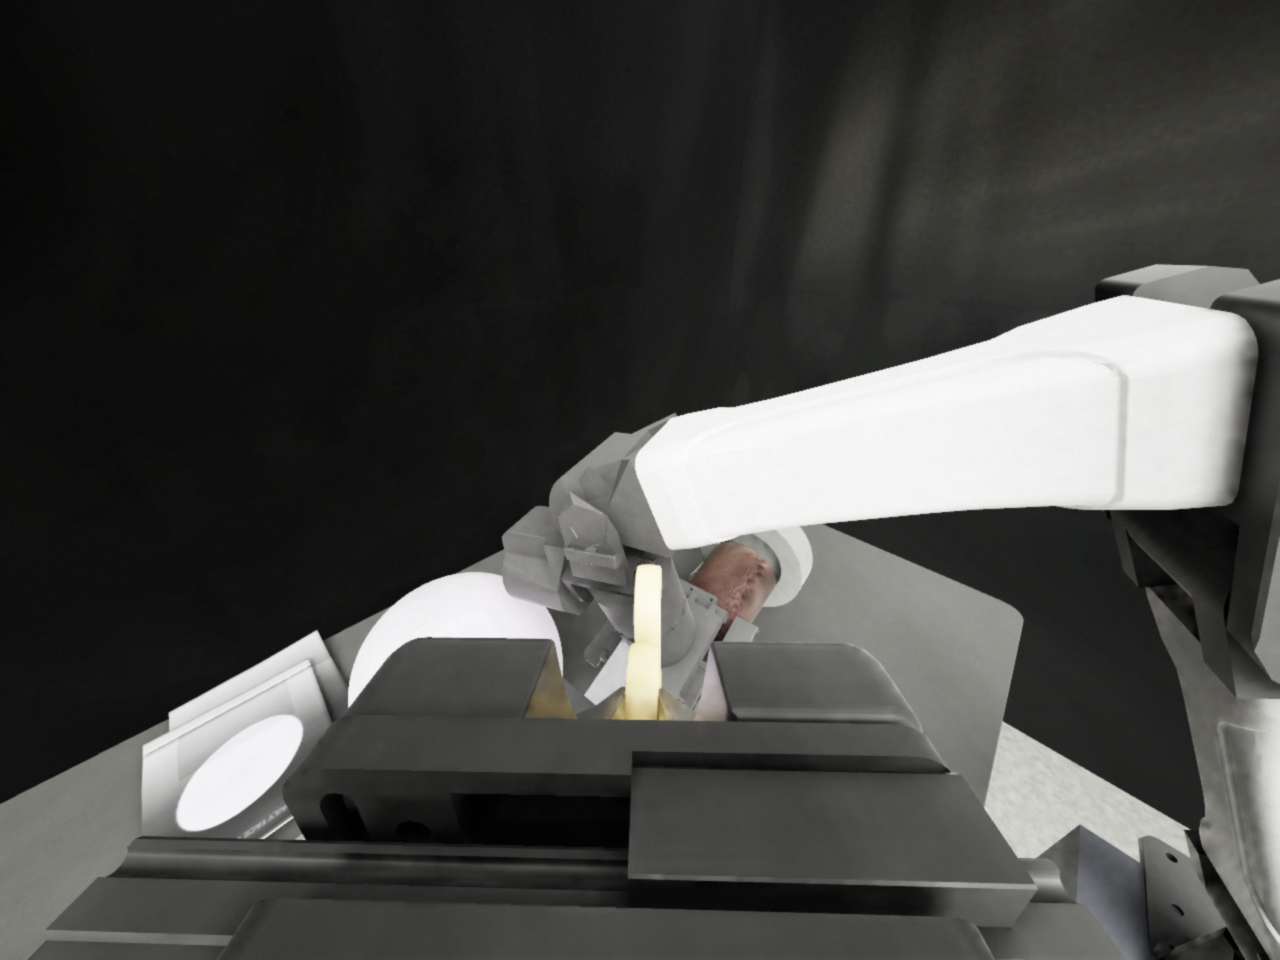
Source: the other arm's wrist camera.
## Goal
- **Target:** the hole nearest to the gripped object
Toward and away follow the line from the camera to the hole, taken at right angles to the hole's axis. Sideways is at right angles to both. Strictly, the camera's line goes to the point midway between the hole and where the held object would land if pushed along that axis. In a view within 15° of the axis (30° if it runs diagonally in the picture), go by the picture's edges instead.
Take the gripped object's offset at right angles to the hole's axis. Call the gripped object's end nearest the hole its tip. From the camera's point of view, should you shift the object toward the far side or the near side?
The near side
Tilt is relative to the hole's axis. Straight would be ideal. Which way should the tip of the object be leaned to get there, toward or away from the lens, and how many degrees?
Away from the lens, 7°
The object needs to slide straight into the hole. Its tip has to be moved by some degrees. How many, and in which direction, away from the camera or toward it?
7 degrees, away from the camera.
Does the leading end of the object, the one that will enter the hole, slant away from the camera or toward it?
toward
